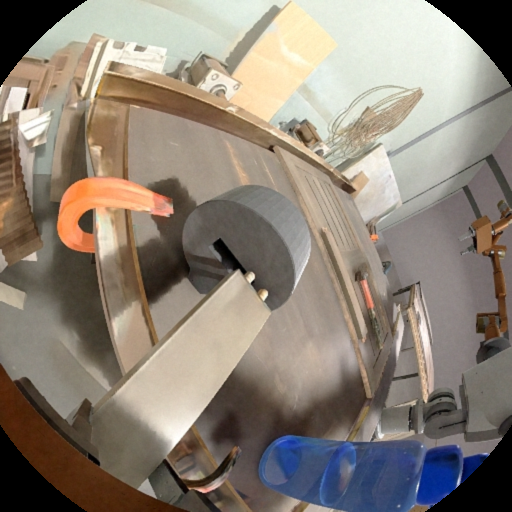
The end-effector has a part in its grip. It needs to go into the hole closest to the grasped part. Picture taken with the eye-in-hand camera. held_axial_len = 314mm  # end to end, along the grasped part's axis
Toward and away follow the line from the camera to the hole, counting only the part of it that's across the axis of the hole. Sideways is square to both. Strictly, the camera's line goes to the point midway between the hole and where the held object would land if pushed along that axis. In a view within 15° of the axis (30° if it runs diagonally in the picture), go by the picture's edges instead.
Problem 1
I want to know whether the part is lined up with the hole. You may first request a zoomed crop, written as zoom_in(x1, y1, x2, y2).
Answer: zoom_in(110, 222, 400, 512)
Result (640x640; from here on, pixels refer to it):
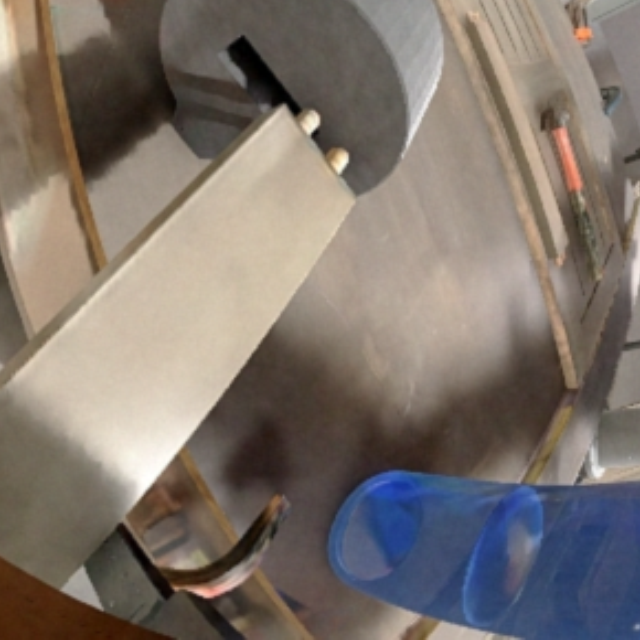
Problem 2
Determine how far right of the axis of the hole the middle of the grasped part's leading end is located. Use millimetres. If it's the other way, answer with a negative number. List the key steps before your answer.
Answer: Leading end at (326, 135), hole at (267, 93)
Gap along the axis ≈ 2.4 mm
Pushed straight in, it lands at (328, 132)
Its miss has a component of 71.8 px right
Scale that way ≈ 2.48 px/mm
Offset = 71.8 / 2.48 = 29.0 mm
Final answer: 29.0
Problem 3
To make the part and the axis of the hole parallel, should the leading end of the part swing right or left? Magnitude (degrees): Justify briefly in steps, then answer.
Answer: Leading end at (326, 135)
50 mm back along its center line: (255, 221)
If it were straight, that would be at (259, 224)
The difference has a component of 4.8 px left
At about 3.04 px/mm, that's 4.8 / 3.04 = 1.6 mm
Its rear end leans asin(1.6 / 50) = 2° that way, so its leading end points right
Final answer: Left, 2°
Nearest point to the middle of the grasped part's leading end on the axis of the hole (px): (264, 96)
